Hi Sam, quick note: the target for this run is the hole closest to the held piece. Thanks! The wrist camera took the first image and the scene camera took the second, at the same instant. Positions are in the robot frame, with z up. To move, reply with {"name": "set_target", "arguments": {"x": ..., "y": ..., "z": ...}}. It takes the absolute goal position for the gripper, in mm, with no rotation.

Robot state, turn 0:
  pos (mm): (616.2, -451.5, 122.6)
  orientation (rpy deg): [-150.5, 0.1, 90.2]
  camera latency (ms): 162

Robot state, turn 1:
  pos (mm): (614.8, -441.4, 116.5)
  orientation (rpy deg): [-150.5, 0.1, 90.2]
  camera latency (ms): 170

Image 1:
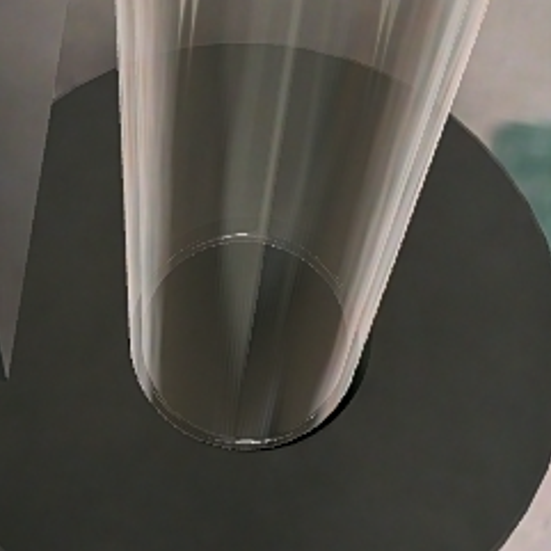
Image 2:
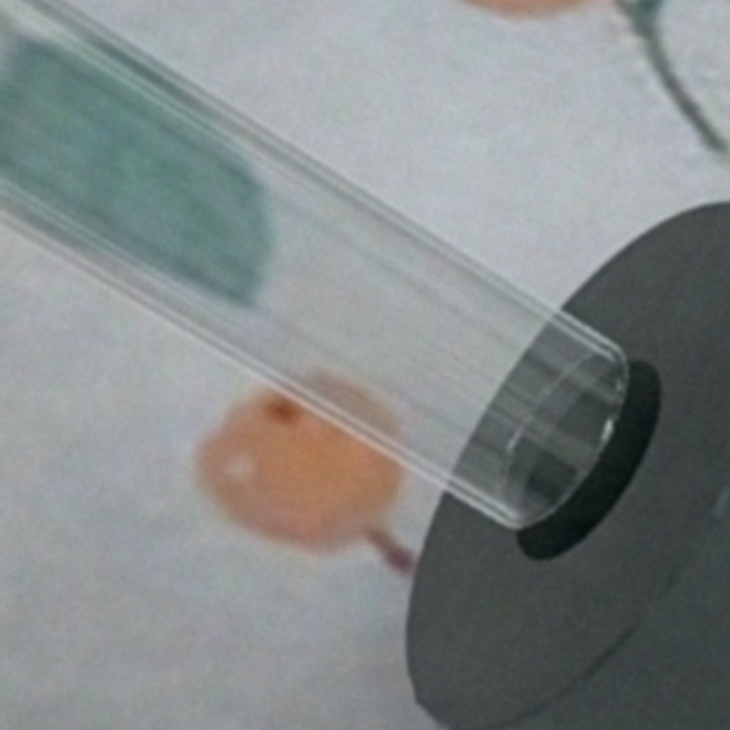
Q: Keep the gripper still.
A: {"name": "set_target", "arguments": {"x": 614.8, "y": -441.4, "z": 116.5}}
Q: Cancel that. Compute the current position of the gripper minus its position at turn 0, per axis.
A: (-1.4, 10.1, -6.1)
